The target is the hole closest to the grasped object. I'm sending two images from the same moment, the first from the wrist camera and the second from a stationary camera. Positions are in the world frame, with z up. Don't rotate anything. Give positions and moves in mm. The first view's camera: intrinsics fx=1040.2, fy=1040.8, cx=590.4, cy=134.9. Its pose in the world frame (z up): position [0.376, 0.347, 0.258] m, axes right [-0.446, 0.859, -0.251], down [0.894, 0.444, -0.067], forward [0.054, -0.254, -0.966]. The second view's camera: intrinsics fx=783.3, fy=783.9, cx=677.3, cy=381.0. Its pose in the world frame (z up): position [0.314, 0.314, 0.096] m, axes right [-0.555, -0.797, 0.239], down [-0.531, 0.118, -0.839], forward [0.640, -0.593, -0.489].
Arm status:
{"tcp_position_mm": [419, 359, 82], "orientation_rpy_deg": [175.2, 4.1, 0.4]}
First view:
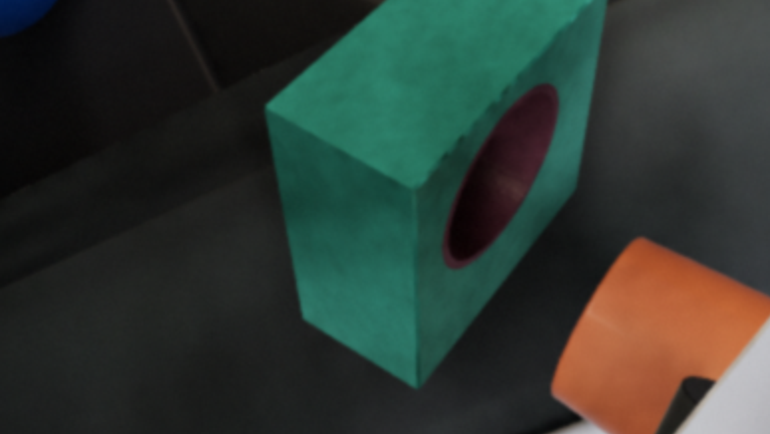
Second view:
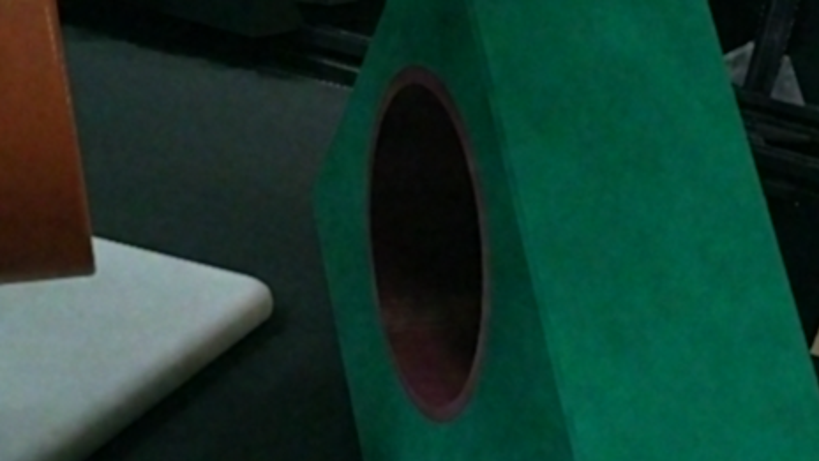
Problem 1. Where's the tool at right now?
[419, 359, 82]
